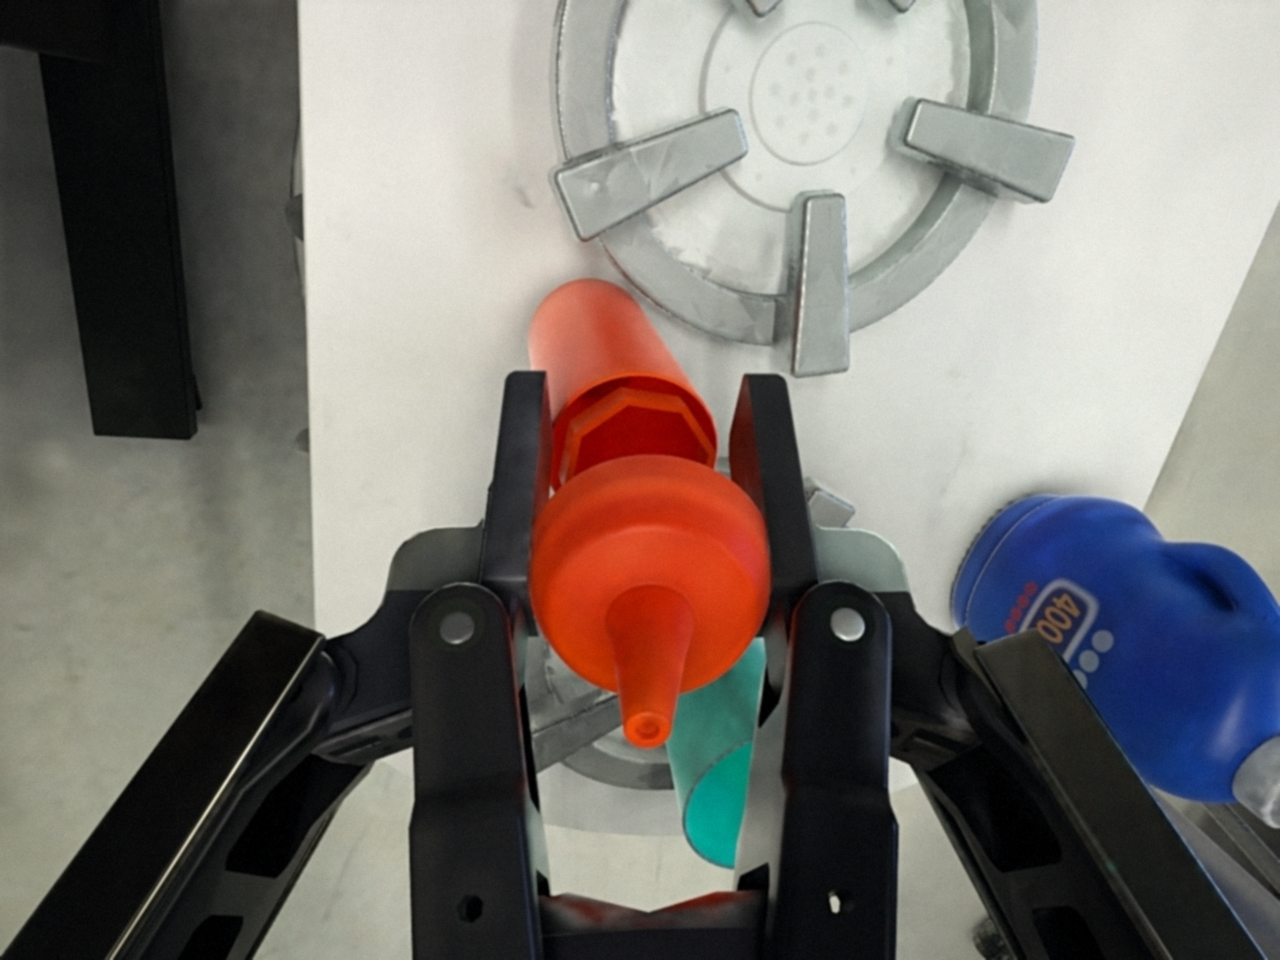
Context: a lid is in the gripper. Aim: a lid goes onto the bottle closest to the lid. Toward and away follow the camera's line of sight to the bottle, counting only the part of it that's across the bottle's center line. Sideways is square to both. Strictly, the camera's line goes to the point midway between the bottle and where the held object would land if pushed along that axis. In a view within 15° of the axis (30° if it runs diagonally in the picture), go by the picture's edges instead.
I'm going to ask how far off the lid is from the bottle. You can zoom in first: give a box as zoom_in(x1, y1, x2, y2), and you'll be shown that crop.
zoom_in(440, 380, 940, 880)
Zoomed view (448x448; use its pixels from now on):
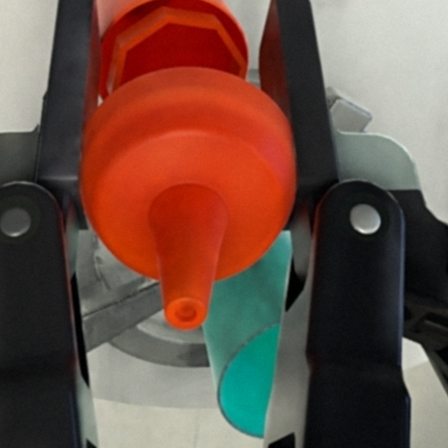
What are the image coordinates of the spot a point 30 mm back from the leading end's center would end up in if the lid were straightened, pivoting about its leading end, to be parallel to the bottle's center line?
(241, 288)
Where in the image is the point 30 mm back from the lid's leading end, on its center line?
(195, 295)
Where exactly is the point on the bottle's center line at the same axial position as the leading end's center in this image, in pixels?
(222, 160)
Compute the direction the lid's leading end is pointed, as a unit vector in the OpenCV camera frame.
[-0.02, -0.42, 0.91]
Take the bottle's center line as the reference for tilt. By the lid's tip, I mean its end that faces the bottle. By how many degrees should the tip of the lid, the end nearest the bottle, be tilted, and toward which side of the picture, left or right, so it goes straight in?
10.2° to the left
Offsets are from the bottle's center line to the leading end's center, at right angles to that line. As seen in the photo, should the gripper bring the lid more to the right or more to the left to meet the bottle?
It should bring it more to the right.
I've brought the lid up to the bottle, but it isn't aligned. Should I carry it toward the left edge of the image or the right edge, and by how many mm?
The right edge, 5 mm
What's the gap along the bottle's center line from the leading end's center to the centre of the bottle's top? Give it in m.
0.033 m
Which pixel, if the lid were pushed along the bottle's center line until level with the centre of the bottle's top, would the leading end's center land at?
(152, 85)
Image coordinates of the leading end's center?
(187, 165)
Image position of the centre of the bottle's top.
(180, 81)
